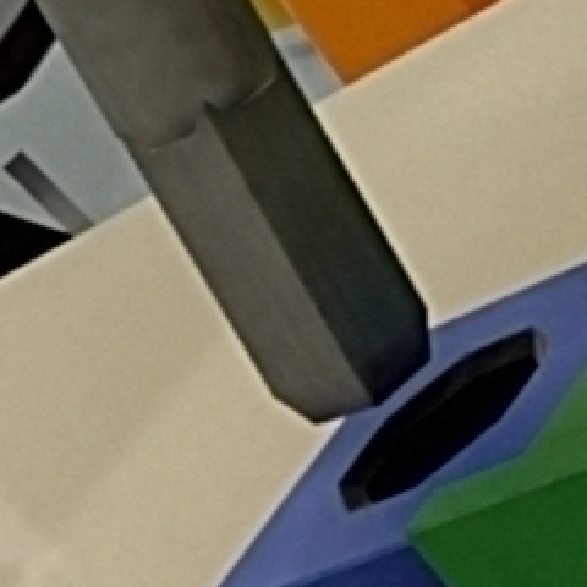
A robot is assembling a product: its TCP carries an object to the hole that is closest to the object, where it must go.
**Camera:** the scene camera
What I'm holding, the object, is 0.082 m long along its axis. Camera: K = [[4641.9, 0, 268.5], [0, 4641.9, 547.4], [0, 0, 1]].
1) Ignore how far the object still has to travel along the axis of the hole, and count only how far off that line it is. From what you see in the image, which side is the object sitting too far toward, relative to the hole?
The left
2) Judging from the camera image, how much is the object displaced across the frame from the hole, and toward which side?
2.1 mm toward the left
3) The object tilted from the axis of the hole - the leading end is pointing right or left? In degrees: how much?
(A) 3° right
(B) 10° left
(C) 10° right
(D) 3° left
B
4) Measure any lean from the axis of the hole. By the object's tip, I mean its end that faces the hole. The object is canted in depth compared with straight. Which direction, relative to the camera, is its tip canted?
Toward the camera
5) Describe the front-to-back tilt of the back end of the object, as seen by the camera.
Leaning away from the camera
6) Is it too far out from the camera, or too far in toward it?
Too far out from the camera, 5.2 mm.
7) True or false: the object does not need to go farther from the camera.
True
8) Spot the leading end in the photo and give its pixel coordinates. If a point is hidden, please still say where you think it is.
(374, 393)
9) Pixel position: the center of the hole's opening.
(442, 418)
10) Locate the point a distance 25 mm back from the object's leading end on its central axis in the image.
(168, 41)
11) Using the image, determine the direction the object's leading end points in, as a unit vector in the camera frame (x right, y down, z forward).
[0.50, 0.84, 0.23]
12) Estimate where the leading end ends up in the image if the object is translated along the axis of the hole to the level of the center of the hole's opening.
(399, 423)
